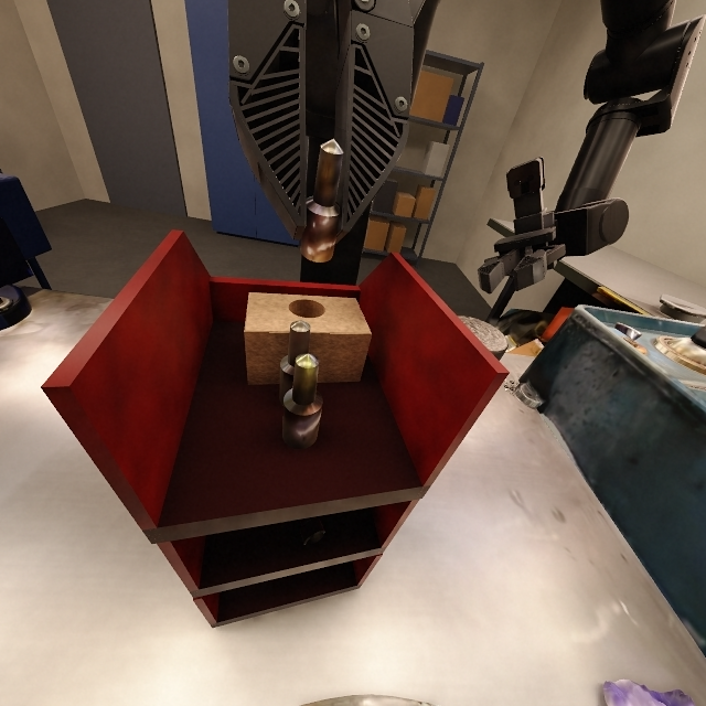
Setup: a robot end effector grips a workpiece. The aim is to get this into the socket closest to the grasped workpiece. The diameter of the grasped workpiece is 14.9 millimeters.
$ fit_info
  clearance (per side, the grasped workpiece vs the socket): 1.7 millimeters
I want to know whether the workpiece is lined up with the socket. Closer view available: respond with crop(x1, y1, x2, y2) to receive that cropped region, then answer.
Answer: crop(220, 100, 490, 370)
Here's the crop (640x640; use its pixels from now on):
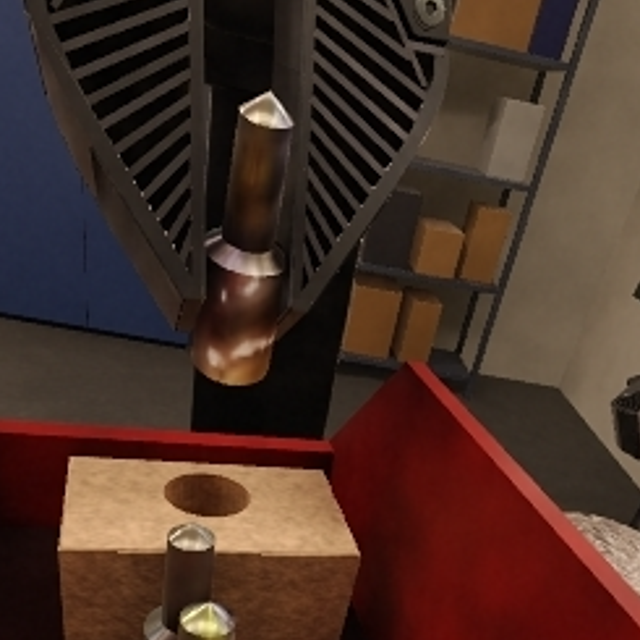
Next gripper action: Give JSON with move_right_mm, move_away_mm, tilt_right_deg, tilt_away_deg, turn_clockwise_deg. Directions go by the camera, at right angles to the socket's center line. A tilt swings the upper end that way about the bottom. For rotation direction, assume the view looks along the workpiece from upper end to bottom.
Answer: {"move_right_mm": -2.1, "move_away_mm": -4.8, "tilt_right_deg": -2, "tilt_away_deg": 16, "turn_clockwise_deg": 0}
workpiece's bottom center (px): (230, 360)
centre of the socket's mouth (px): (207, 494)
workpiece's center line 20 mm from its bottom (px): (245, 260)
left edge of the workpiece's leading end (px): (191, 352)
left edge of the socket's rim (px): (163, 489)
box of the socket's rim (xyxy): [163, 473, 250, 517]
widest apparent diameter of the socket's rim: 87 px
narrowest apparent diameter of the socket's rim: 43 px
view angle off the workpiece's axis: 55 degrees
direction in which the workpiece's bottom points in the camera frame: [-0.23, 0.57, 0.79]
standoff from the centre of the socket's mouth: 27 mm
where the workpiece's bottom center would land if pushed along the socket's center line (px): (218, 484)
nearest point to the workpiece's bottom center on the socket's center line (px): (218, 367)
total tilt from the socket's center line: 16 degrees
